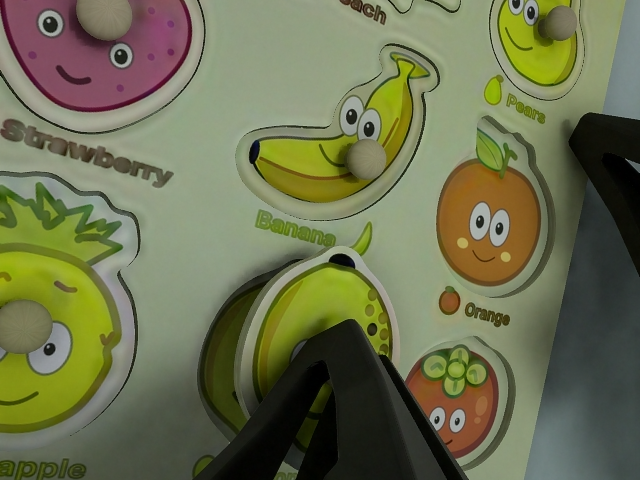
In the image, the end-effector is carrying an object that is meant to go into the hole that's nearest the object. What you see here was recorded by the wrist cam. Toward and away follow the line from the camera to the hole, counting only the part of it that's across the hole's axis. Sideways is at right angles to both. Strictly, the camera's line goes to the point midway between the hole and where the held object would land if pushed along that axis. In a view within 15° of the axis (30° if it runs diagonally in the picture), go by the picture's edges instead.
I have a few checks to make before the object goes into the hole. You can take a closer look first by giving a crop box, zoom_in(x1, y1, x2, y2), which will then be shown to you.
zoom_in(100, 120, 460, 480)
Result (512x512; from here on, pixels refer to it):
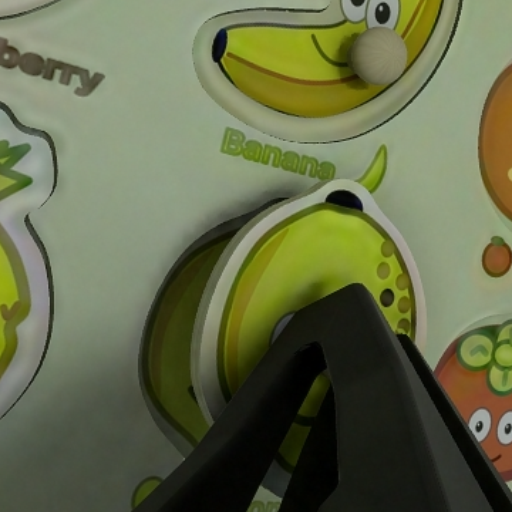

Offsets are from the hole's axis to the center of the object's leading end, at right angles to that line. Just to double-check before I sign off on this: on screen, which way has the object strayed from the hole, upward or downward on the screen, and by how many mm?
Upward, 5.6 mm

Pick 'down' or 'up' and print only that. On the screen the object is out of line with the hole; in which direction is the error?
up

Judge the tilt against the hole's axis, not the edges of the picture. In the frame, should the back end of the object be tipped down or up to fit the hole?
down

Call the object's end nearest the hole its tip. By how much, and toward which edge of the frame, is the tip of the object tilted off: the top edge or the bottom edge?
6° toward the bottom edge

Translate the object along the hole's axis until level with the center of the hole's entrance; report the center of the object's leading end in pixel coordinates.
(267, 314)

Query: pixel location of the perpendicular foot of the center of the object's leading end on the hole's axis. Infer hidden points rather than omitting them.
(303, 365)

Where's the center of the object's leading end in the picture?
(312, 335)

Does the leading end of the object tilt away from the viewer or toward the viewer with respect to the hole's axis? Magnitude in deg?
Toward, 1°

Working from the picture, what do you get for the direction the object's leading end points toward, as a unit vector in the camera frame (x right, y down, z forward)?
[-0.55, 0.02, 0.84]

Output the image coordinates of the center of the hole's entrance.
(258, 341)

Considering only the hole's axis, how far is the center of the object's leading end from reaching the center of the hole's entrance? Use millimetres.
19.0 mm

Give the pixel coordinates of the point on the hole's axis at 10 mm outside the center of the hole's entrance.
(281, 353)
